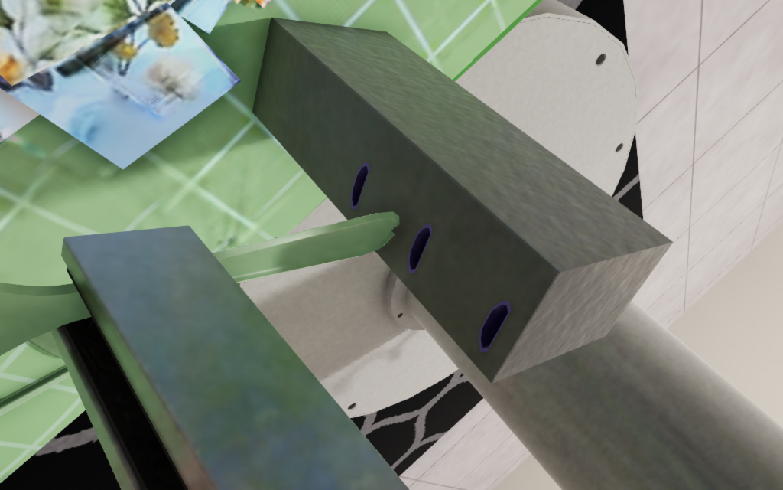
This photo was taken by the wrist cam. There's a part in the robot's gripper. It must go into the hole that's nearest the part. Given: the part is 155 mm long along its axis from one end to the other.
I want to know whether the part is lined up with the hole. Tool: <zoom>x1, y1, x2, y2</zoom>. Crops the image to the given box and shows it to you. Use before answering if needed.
<zoom>240, 110, 510, 380</zoom>
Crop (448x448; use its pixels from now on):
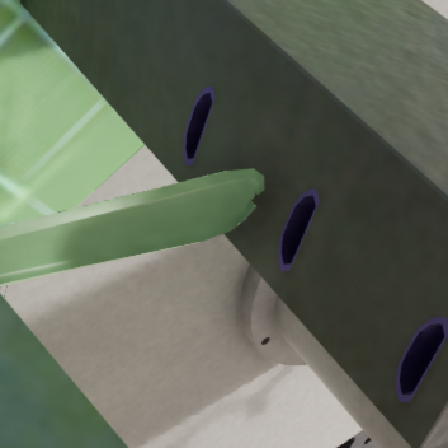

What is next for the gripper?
Tilt the part's back end 4° toward the top of the picture and 11° to the far side, pivoting on its leading end. Move the part 7.2 mm toward the bottom of the picture and 0.9 mm to the far side. Then push it straight in.

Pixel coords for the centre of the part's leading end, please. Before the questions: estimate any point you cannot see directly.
[255, 194]

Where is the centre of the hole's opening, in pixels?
[295, 228]

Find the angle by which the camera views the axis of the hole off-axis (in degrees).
49°

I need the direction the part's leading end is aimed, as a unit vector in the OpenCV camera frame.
[0.63, -0.17, 0.76]

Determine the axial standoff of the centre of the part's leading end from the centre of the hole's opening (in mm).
9.0 mm

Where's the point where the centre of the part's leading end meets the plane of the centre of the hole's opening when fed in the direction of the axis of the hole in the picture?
[293, 189]
